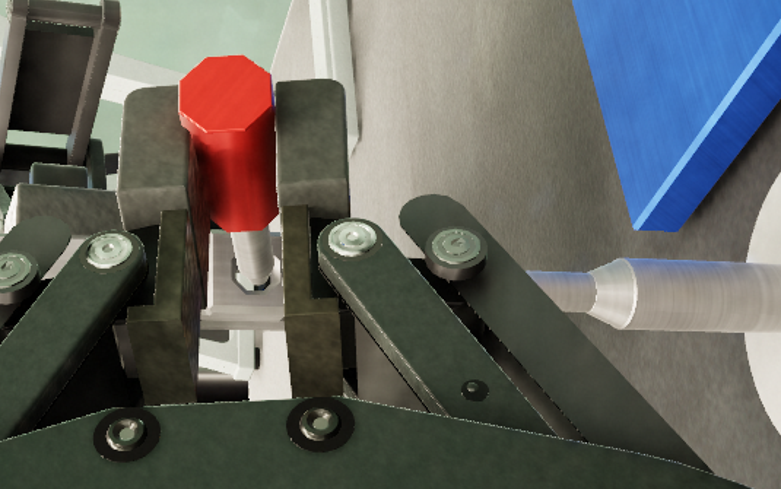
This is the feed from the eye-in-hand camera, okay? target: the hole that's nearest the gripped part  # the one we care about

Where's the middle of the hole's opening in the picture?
(255, 270)
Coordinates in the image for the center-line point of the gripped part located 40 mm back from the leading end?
(228, 111)
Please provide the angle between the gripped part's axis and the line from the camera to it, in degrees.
27.3 degrees
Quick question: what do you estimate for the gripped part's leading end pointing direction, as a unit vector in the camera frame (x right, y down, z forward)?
[0.08, 0.46, 0.89]
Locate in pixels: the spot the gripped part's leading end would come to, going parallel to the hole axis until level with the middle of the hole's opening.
(255, 281)
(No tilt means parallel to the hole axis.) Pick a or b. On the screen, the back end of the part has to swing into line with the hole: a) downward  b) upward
a
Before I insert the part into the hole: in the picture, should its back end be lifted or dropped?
Dropped
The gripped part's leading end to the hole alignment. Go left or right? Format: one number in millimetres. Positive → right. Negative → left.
0
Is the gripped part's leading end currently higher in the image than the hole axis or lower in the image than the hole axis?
lower
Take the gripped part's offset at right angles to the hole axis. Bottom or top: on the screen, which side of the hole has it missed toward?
bottom
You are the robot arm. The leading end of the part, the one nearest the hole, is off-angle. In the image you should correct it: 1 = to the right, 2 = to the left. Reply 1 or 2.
2
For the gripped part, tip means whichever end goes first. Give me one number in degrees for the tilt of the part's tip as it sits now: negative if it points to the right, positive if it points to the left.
-15.6°
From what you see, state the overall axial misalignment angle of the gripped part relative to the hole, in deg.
20.7 degrees
